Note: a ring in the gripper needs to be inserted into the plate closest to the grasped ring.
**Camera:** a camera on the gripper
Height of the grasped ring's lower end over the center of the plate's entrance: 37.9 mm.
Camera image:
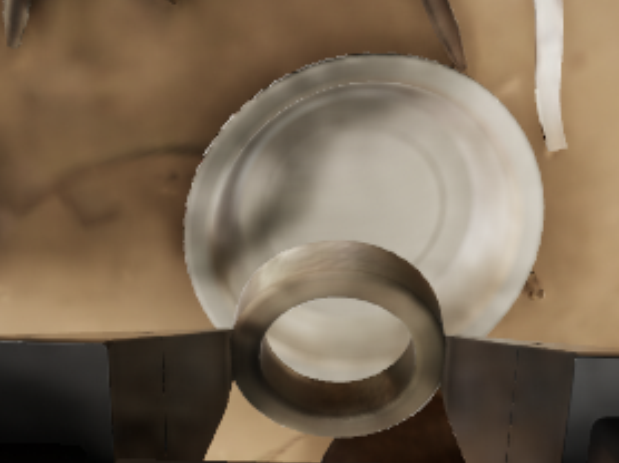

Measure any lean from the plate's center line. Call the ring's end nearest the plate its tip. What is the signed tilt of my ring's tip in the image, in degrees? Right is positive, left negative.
11°
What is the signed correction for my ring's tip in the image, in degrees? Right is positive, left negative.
-11°
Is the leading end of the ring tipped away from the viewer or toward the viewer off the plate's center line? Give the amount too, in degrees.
toward, 4°
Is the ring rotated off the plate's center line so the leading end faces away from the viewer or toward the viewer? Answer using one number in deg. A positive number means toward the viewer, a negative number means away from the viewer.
4
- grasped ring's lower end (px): (338, 325)
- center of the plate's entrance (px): (371, 240)
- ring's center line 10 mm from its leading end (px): (338, 352)
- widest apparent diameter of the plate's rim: 341 px
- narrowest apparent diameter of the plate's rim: 304 px
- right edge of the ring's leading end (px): (438, 299)
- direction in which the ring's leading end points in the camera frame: [-0.02, -0.55, 0.83]
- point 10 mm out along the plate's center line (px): (378, 255)
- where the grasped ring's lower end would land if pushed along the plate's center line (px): (318, 256)
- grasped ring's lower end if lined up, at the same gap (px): (402, 305)
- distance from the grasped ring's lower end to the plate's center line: 16.0 mm
